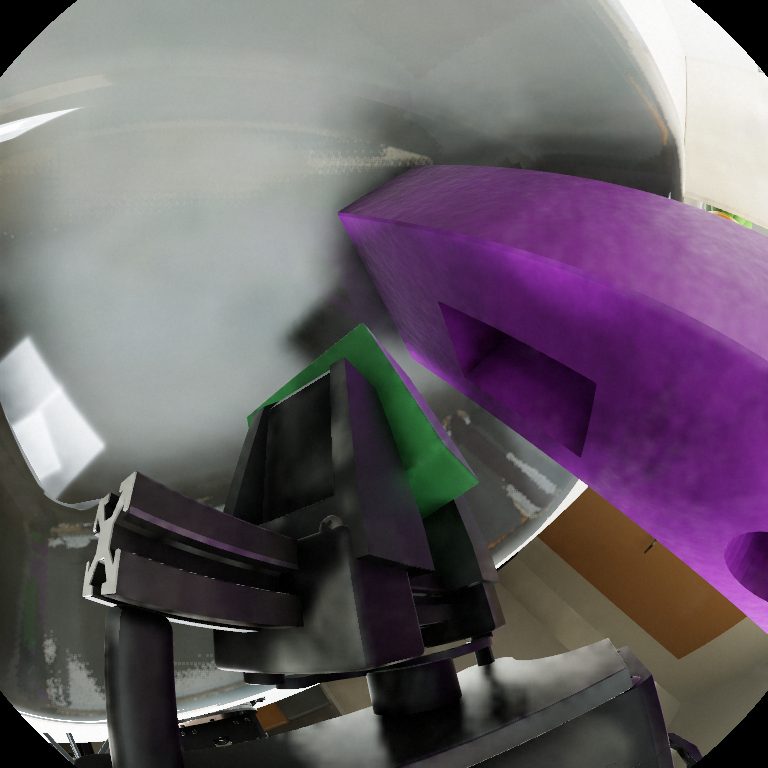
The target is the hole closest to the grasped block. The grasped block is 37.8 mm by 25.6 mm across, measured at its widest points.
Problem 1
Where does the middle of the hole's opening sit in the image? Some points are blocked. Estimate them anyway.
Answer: (513, 379)

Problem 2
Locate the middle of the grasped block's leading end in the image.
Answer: (421, 400)

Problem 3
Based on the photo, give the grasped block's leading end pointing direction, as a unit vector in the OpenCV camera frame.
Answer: [0.79, -0.60, -0.12]

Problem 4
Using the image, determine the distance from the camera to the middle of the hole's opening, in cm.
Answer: 8.1 cm

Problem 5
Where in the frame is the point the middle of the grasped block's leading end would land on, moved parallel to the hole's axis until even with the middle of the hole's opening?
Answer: (480, 346)

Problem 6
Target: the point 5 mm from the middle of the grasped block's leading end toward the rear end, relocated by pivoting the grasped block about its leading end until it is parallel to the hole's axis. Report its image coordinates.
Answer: (404, 415)

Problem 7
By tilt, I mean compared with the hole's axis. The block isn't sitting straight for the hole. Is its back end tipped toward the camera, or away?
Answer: Away

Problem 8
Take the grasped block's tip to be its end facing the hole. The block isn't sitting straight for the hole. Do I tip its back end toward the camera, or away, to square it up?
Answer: Toward

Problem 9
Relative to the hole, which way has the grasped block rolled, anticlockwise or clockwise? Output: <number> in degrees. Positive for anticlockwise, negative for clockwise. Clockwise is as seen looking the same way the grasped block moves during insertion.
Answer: -2.5

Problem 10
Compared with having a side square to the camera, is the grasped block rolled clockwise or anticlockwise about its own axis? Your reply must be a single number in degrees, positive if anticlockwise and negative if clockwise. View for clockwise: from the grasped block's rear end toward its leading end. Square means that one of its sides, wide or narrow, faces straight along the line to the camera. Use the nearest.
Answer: +35.9

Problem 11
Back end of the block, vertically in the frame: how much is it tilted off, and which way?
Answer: 6.8°, up

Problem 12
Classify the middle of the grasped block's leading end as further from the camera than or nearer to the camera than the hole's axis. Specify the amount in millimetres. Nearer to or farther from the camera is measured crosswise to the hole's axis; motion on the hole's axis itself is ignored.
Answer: further, 0.6 mm

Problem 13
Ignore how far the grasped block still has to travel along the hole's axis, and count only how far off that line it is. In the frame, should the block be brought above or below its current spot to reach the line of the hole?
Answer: Below
